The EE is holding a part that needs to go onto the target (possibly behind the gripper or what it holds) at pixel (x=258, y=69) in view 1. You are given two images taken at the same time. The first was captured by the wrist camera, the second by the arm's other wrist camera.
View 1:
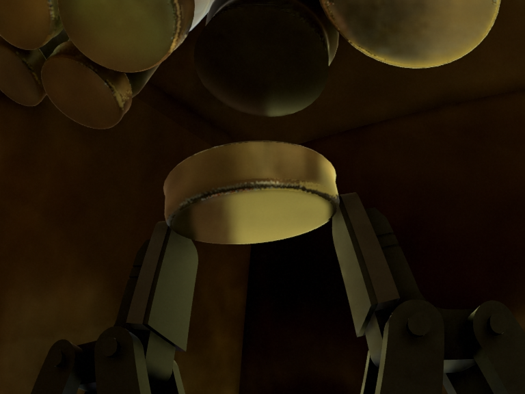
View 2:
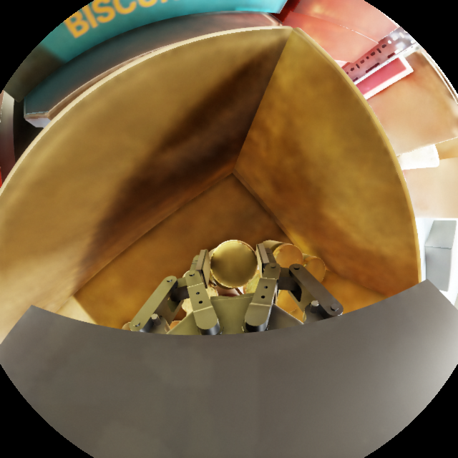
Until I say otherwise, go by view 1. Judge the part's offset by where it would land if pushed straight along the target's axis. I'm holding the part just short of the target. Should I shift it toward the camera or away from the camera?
I should shift it toward the camera.

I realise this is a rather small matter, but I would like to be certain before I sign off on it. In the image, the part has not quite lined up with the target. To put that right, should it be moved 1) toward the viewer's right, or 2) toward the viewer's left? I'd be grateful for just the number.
2

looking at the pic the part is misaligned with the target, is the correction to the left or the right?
to the left

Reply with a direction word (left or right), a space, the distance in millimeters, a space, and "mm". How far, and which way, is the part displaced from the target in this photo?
right 7.3 mm

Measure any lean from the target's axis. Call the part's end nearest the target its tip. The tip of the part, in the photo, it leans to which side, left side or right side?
left

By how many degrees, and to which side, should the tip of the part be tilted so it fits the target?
16.4° to the right
